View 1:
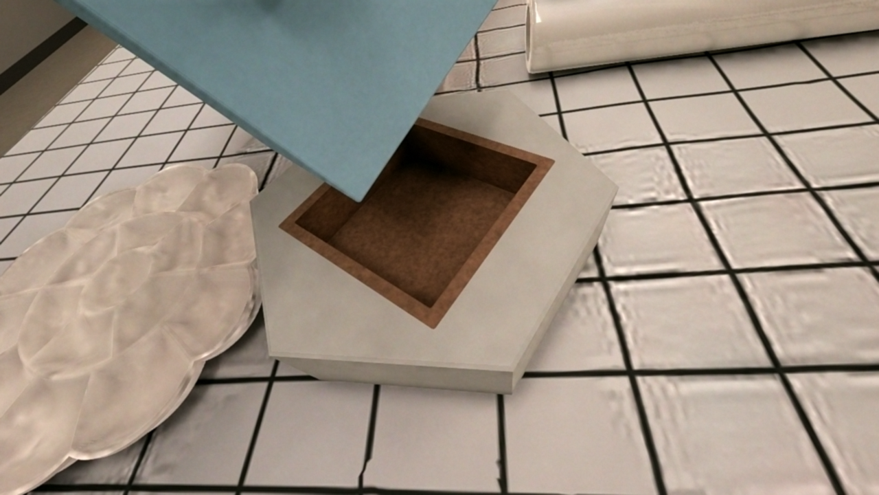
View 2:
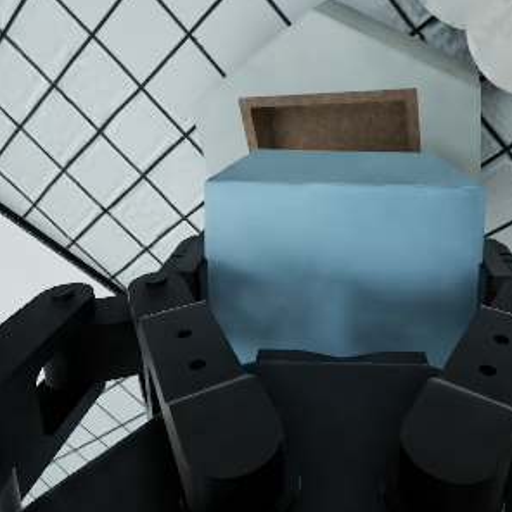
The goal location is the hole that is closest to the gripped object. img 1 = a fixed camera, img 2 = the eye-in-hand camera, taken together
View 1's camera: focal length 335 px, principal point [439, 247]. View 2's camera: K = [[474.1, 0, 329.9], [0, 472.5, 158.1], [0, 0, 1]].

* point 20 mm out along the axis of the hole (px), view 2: [324, 195]
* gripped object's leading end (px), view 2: [342, 236]
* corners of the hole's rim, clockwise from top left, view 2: [249, 107], [406, 100], [415, 239], [276, 236]
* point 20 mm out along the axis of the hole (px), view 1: [400, 157]
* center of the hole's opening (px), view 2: [334, 175]
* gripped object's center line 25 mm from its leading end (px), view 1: [305, 14]
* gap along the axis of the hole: 42.3 mm
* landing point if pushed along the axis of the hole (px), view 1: [400, 174]
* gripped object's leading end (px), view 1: [366, 83]
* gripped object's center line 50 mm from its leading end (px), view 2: [342, 285]
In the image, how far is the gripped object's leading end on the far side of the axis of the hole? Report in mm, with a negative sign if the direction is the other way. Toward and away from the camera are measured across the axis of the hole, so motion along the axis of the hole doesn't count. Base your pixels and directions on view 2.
0.2
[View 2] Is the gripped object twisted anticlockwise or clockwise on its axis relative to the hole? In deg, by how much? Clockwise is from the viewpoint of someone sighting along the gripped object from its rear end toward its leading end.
clockwise, 6°
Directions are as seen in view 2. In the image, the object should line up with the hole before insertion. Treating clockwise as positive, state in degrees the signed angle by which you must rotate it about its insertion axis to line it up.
-6°
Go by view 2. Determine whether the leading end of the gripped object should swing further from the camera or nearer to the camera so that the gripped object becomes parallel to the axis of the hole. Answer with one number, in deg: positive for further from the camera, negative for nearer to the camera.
-21
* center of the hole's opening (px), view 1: [413, 194]
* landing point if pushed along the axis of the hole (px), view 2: [360, 186]
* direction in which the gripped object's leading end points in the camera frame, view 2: [0.02, -0.13, 0.99]
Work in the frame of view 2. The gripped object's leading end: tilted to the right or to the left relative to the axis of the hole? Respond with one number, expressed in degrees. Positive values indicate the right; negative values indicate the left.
-5
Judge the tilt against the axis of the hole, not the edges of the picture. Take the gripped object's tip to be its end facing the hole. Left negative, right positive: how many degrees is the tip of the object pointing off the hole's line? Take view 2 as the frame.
-5°
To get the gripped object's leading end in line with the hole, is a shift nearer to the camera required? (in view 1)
yes
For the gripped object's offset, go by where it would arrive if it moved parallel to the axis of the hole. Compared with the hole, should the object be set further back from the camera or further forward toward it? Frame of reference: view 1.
Further forward
